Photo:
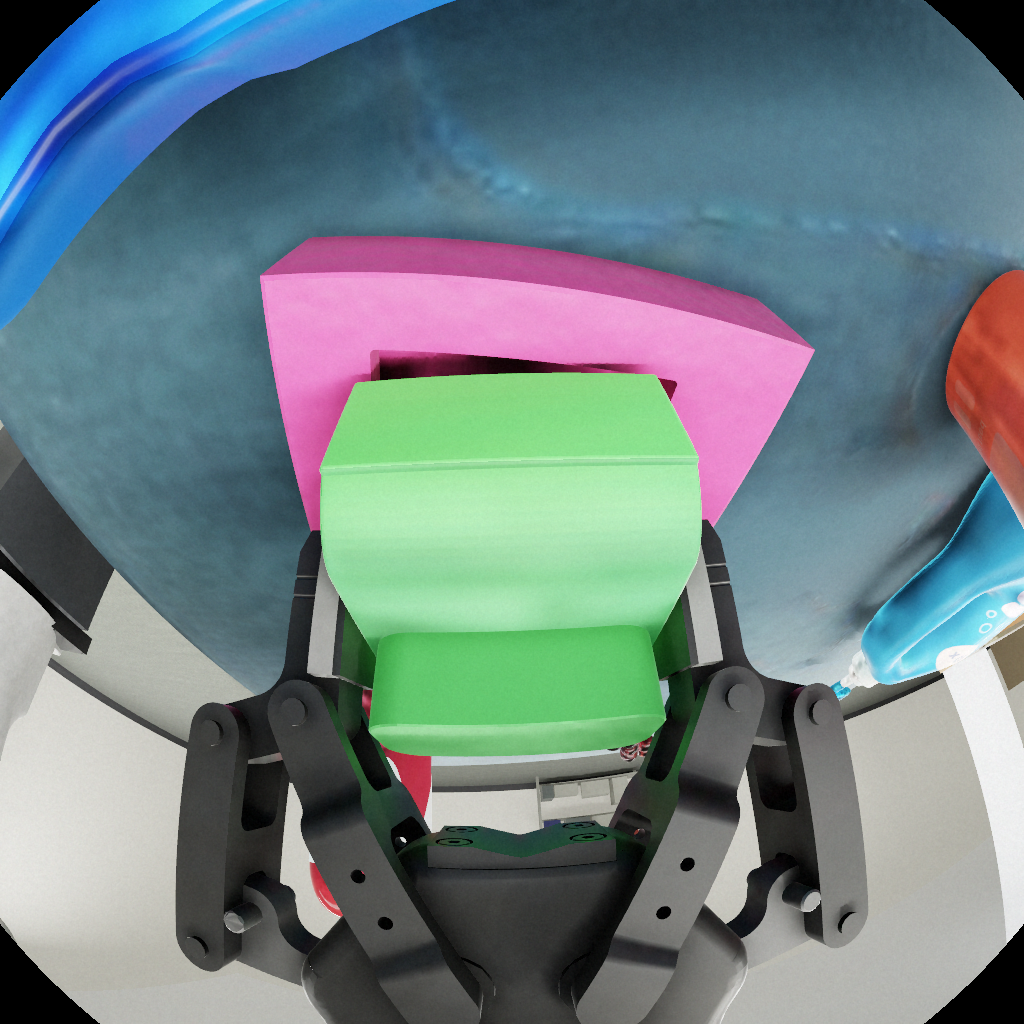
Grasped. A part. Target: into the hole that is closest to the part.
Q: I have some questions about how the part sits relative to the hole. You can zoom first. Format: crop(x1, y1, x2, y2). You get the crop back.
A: crop(200, 180, 780, 760)
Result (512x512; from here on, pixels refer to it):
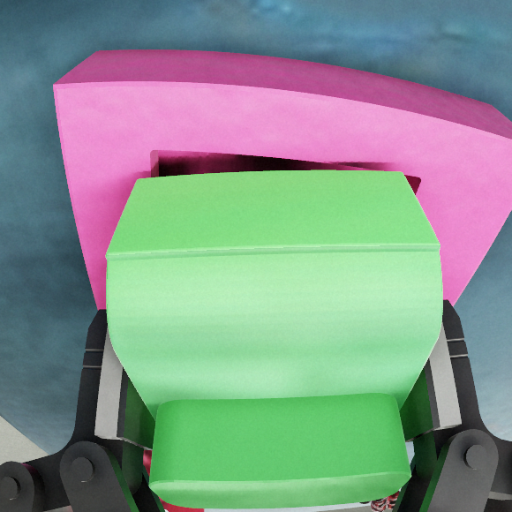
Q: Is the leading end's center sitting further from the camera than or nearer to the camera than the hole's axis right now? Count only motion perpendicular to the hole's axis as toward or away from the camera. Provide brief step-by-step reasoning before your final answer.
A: Leading end at [272, 270], hole at [274, 263]
Gap along the axis ≈ 5.8 mm
Pushed straight in, it lands at [271, 256]
Its miss has a component of 7.3 px nearer to the camera
Scale that way ≈ 2.58 px/mm
Offset = 7.3 / 2.58 = 2.8 mm
Final answer: Nearer
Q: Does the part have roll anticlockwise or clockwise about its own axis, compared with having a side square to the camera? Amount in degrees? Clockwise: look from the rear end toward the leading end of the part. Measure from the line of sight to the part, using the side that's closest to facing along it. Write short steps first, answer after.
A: Across its leading end, its midline runs from [160, 274] to [382, 267]
Square to the camera, that would run from [161, 275] to [383, 266]
So it's rolled about 1° clockwise
Final answer: Clockwise, 1°
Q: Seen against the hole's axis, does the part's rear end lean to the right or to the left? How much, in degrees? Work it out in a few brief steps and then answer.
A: Leading end at [272, 270]
50 mm back along its center line: [279, 447]
If it were straight, that would be at [285, 447]
The difference has a component of 5.6 px to the left
At about 5.06 px/mm, that's 5.6 / 5.06 = 1.1 mm
Its rear end leans asin(1.1 / 50) = 1° that way, so its leading end points to the right
Final answer: Left, 1°
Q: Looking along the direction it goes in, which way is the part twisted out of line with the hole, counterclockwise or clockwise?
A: It's twisted 9° counterclockwise out of line.
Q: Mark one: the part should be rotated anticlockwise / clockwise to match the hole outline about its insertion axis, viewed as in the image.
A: clockwise
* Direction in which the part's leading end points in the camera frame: [-0.03, -0.74, 0.68]
